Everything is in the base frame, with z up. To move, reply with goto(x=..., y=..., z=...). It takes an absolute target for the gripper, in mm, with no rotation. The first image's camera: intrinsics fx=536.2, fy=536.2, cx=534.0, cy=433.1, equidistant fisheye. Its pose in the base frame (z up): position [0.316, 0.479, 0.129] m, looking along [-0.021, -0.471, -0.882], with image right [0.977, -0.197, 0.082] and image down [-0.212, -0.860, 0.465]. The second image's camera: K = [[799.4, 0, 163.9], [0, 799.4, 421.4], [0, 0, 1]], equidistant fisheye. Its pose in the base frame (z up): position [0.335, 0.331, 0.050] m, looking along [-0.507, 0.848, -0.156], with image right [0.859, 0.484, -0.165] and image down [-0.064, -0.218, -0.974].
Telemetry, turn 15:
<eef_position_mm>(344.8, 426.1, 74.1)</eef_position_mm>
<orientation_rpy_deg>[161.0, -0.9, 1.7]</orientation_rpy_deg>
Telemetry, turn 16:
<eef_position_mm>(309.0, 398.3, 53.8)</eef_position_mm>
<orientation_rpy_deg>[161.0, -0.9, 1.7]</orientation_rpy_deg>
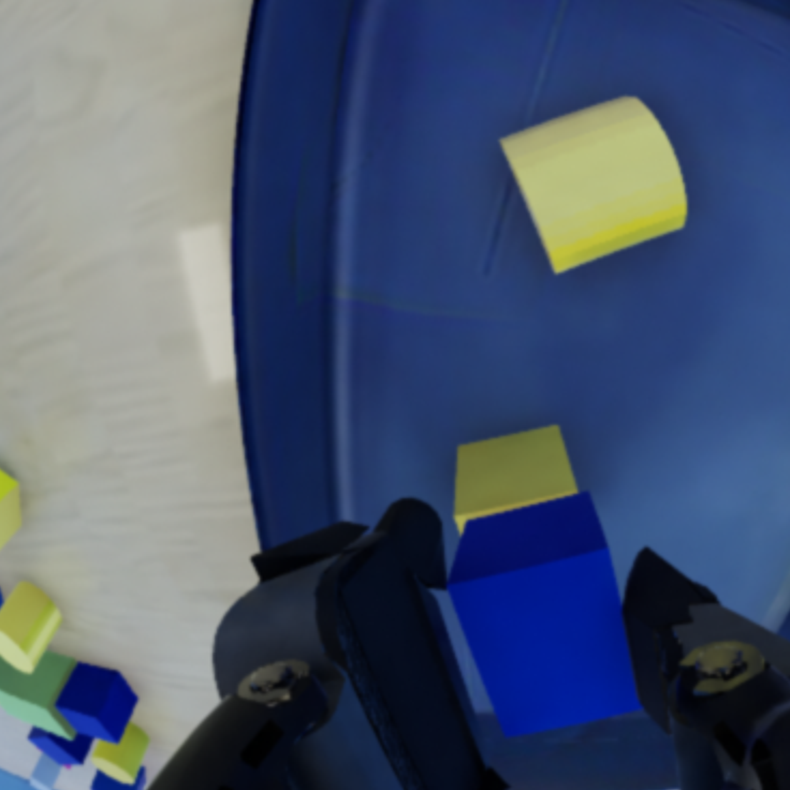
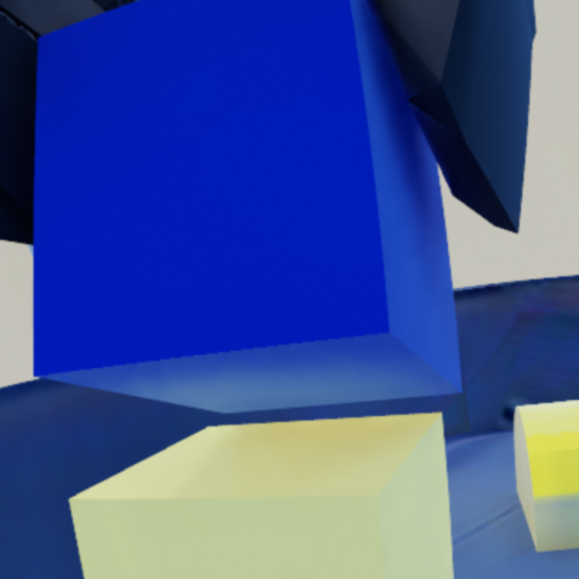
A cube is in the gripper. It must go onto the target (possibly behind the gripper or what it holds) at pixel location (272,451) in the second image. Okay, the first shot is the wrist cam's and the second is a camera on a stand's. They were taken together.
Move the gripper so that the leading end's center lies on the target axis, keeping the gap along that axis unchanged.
goto(x=305.9, y=401.1, z=53.8)
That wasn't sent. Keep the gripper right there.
goto(x=309.0, y=398.3, z=53.8)
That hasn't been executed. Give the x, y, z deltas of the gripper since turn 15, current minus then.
(-35.8, -27.8, -20.3)
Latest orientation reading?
[161.0, -0.9, 1.7]
